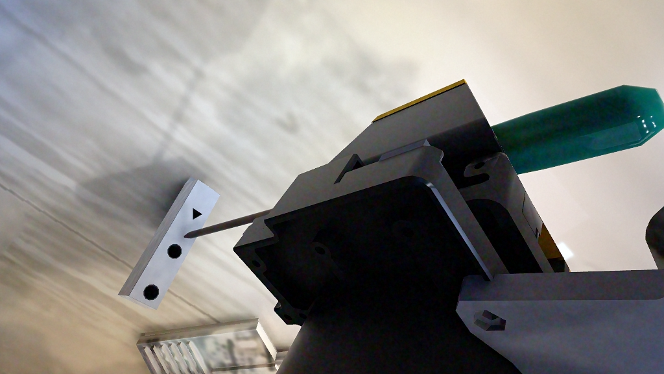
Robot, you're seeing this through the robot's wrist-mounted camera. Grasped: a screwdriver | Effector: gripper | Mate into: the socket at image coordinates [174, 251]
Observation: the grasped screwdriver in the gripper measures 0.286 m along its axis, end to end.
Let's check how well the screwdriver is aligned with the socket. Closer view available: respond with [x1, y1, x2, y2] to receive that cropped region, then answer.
[140, 180, 240, 280]
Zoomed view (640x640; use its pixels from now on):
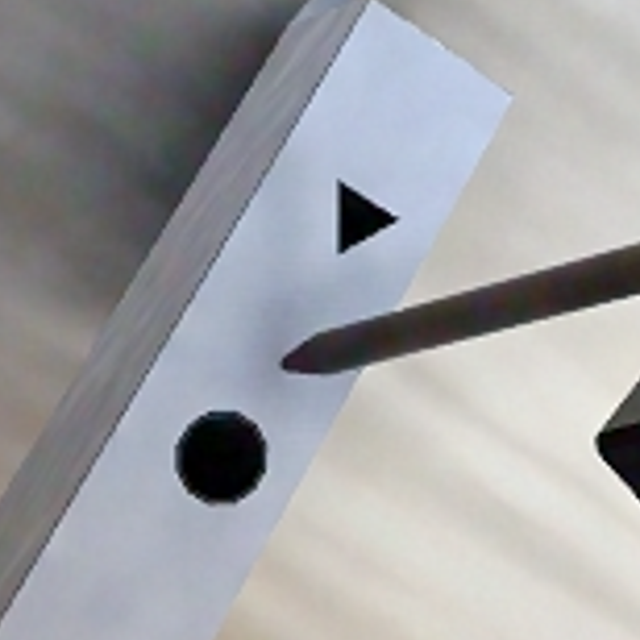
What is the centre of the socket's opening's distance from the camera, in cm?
33.9 cm
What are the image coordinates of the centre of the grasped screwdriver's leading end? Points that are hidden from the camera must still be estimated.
(284,364)
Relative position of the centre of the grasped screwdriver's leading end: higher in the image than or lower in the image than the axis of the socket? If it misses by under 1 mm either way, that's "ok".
higher
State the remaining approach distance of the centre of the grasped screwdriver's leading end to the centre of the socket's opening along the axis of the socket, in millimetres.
1.2 mm
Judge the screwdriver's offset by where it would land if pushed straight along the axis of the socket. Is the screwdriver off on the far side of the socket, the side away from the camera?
Yes
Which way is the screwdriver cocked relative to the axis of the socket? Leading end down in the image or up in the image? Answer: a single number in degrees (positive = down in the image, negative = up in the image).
3
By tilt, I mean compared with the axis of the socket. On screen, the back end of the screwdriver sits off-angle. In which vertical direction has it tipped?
Up
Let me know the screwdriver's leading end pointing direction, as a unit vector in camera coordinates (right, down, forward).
[-0.72, 0.21, 0.66]
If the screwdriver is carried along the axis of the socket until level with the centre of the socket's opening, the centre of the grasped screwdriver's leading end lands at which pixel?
(279,365)
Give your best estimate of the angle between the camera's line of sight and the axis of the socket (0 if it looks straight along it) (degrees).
22°
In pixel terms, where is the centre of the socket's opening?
(222,457)
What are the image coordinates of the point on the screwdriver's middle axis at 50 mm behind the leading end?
(530,297)
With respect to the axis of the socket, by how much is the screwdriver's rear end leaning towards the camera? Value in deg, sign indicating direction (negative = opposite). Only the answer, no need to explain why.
-6
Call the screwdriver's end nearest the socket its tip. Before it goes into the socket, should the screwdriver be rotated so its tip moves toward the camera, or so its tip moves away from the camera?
It should be rotated so its tip moves away from the camera.
